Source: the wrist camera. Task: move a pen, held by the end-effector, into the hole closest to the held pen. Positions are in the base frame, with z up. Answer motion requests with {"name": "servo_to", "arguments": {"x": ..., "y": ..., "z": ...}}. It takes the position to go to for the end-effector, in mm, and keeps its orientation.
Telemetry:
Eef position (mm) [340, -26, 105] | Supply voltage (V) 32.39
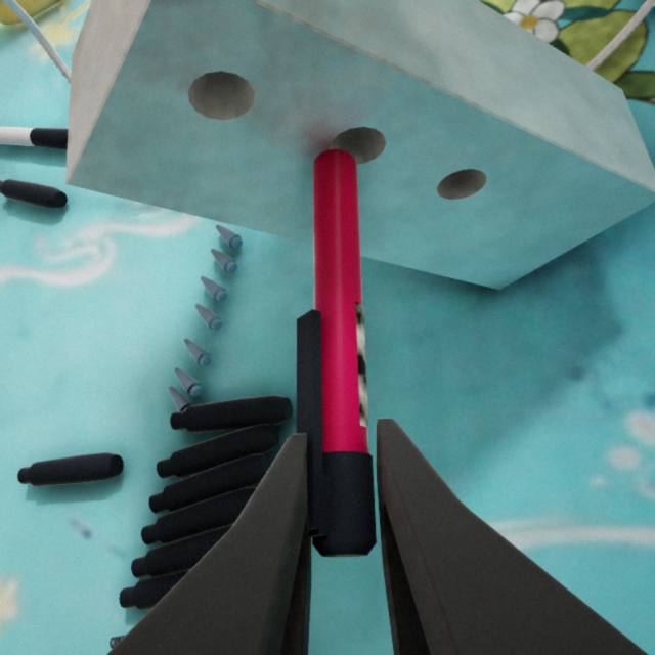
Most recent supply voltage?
32.39 V
